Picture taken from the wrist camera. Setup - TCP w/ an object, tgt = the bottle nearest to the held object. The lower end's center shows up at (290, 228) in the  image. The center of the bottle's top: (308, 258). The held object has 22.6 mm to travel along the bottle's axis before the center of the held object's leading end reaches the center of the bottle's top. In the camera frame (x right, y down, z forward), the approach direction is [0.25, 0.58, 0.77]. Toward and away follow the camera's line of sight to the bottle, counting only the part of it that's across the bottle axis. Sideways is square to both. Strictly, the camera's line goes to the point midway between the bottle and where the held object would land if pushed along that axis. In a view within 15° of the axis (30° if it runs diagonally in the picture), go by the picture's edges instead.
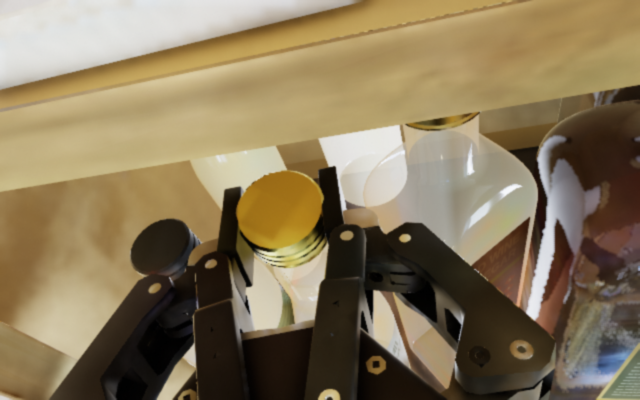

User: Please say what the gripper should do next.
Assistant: Swing the object's top 10 deg away from the camera, pivoting on its lower end. Shift the object 2 mm towards the camera. Then slide it straight on.
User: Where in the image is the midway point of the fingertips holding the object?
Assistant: (285, 195)
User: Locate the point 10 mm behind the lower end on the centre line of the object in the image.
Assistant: (284, 217)
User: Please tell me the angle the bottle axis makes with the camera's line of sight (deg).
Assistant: 34
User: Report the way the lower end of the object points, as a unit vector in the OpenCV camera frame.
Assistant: [0.18, 0.47, 0.87]
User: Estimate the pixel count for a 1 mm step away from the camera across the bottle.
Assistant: 1.9
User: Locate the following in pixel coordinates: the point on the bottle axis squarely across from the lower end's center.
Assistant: (292, 231)
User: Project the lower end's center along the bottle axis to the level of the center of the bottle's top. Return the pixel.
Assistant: (305, 255)
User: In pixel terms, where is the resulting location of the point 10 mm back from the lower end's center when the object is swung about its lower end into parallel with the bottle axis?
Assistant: (282, 214)
